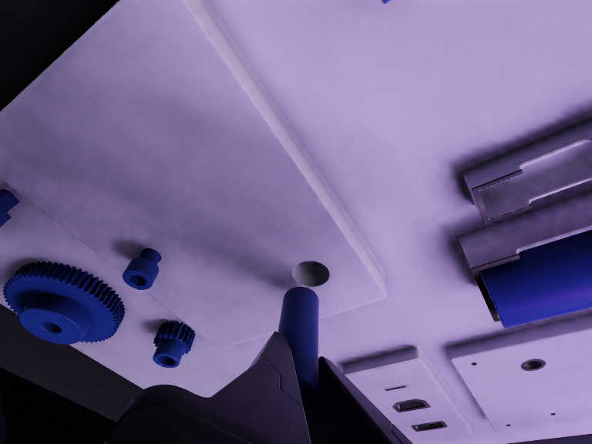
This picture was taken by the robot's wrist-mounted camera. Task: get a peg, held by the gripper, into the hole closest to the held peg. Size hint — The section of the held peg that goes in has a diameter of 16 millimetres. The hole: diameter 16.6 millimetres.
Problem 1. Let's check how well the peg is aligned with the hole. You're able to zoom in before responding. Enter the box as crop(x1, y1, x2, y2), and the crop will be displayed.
crop(190, 220, 400, 430)
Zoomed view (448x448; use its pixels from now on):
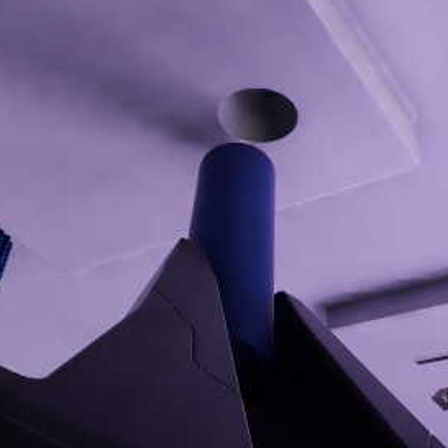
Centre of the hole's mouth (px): (257, 116)
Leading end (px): (237, 173)
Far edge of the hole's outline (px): (255, 142)
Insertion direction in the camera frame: [0.08, -0.63, 0.77]
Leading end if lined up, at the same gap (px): (255, 154)
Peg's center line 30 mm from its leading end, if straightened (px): (226, 309)
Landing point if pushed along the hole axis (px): (240, 135)
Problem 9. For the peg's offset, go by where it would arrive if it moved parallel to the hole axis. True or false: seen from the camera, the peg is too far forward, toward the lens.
False
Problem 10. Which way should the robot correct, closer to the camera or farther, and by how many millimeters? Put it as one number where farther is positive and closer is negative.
-6.5 mm
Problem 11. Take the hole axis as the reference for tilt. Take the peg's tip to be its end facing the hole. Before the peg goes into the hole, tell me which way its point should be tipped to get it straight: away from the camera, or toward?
Toward
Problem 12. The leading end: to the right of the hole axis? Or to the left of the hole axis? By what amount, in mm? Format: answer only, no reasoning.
Left, 3.5 mm
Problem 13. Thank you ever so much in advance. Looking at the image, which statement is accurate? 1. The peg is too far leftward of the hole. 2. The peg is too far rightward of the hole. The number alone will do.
1
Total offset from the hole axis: 7.4 mm
